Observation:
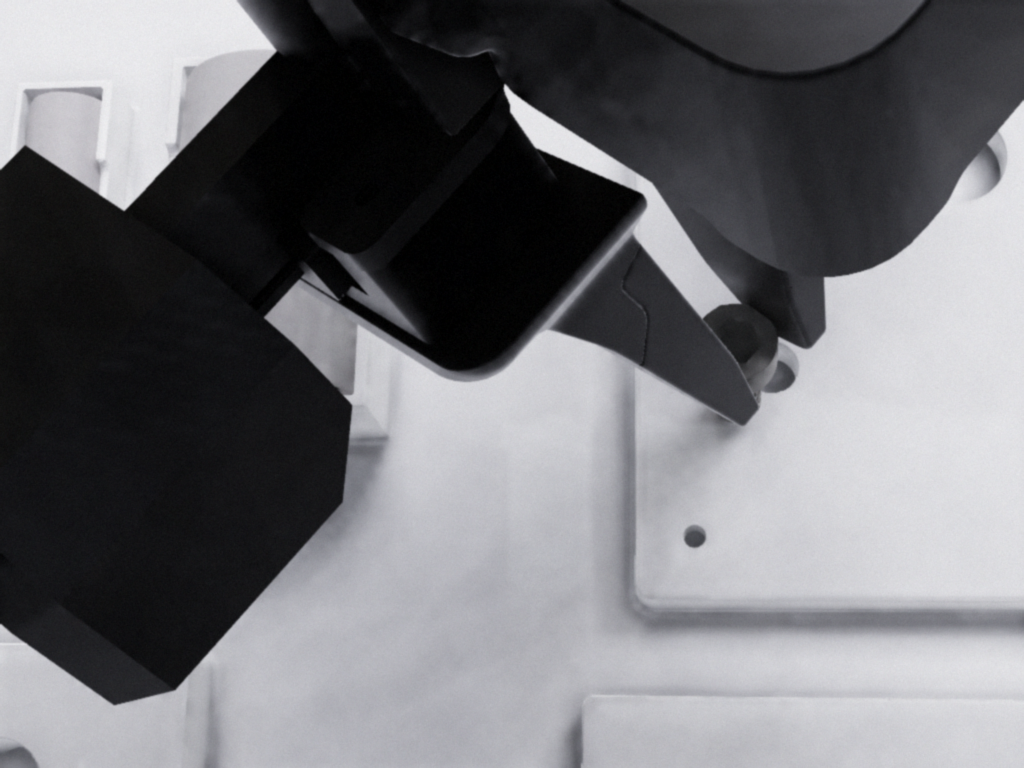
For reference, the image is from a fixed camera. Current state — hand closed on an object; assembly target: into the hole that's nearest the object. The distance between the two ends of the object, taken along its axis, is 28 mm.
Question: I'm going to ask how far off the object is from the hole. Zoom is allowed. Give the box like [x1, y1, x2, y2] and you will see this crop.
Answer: [600, 300, 820, 520]
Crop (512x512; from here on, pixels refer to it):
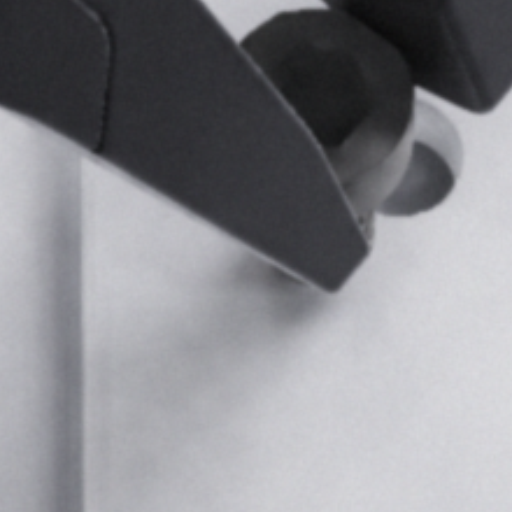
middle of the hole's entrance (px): (399, 156)
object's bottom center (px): (317, 234)
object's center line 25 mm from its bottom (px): (316, 114)
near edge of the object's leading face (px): (314, 288)
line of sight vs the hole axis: 18°
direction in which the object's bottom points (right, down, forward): [0.13, 0.33, 0.94]
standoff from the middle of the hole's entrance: 2.3 mm
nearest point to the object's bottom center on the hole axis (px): (400, 146)
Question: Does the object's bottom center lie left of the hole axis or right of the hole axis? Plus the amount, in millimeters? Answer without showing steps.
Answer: left, 5.6 mm
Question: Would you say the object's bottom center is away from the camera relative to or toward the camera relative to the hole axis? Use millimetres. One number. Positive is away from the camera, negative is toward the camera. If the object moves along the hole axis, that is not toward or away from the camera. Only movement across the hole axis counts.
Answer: -6.9
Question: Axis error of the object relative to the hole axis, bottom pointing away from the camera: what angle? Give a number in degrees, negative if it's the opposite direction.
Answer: -2
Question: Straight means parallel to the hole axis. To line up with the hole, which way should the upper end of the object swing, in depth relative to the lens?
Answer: Toward the lens
